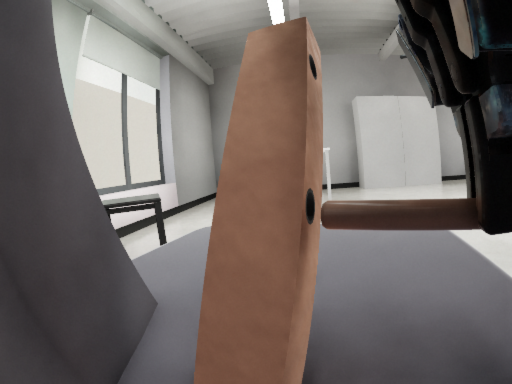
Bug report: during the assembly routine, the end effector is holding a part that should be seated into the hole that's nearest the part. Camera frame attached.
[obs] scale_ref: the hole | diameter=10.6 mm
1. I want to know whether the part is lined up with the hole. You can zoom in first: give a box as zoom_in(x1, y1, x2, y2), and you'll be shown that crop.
zoom_in(290, 120, 470, 300)
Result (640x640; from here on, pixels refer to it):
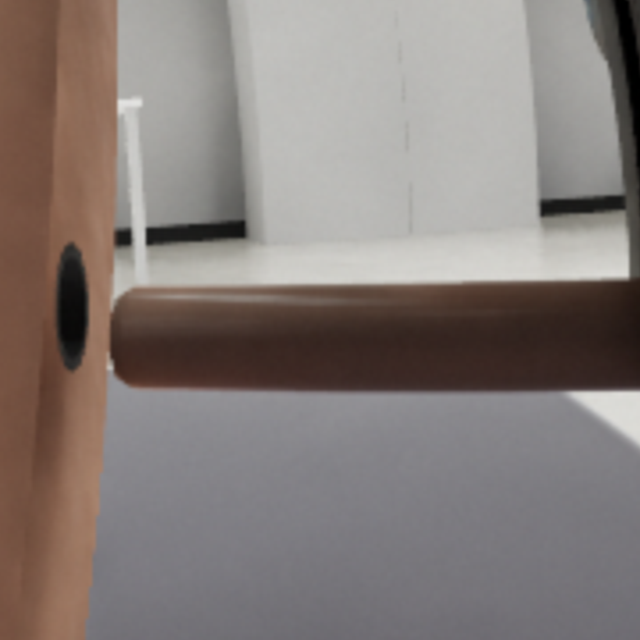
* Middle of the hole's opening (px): [73, 307]
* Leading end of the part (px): [120, 337]
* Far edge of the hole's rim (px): [86, 307]
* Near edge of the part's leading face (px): [106, 338]
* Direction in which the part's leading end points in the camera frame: [-0.86, 0.02, 0.51]
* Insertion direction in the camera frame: [-0.88, 0.03, 0.47]
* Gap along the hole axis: 5.7 mm
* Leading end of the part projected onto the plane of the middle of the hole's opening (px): [62, 337]

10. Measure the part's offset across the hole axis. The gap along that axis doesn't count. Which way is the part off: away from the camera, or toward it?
toward

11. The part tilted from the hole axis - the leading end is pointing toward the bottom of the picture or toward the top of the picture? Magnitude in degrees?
Up, 1°
